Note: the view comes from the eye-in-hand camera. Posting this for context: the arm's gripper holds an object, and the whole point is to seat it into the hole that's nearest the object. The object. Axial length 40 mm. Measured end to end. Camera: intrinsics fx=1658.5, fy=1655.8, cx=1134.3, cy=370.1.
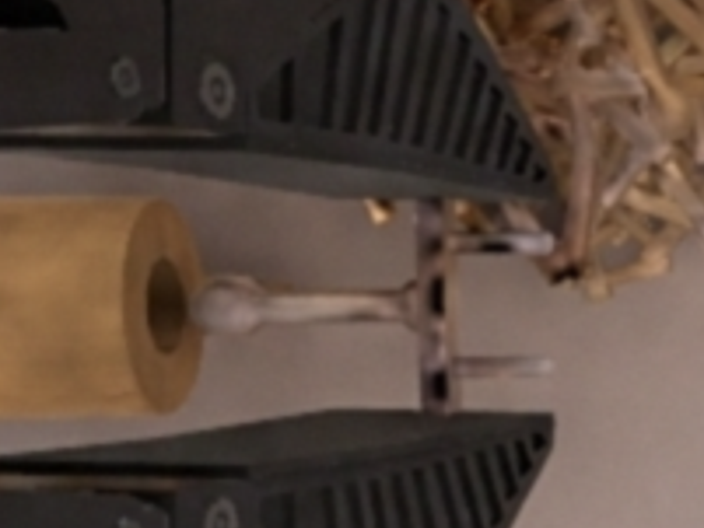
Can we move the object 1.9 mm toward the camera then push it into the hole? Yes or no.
Yes. It's already straight, so go ahead.

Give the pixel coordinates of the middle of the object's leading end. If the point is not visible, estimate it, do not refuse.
(195, 307)

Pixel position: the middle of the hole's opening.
(165, 306)

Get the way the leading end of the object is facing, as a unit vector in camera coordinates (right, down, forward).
[-0.99, 0.02, -0.17]

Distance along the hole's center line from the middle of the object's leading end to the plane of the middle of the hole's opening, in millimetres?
2.5 mm

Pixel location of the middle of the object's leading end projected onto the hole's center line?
(189, 306)

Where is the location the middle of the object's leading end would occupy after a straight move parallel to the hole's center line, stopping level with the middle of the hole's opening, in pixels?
(172, 307)

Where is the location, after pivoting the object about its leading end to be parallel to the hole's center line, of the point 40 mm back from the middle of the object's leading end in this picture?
(553, 303)
